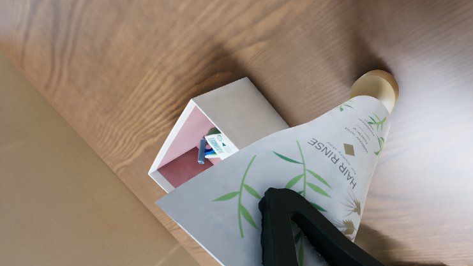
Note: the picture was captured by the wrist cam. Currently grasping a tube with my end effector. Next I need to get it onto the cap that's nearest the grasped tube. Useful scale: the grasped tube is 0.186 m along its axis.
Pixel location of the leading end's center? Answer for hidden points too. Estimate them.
[364, 122]
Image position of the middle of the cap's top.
[371, 99]
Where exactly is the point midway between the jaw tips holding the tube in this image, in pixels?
[269, 198]
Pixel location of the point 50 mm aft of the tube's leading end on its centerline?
[349, 140]
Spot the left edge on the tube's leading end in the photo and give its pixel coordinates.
[339, 118]
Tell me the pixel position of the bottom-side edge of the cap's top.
[369, 121]
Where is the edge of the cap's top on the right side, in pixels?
[395, 102]
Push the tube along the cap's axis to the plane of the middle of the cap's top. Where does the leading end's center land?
[373, 109]
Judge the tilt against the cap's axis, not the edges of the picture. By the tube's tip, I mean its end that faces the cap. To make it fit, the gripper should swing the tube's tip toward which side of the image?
Right
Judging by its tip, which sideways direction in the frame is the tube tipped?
Left
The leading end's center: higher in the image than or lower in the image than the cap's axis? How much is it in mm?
lower, 10.2 mm
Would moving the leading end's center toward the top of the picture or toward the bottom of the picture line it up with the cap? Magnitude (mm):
up, 10.2 mm
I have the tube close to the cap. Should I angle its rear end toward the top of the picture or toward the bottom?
Bottom
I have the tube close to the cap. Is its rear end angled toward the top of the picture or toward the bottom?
Top
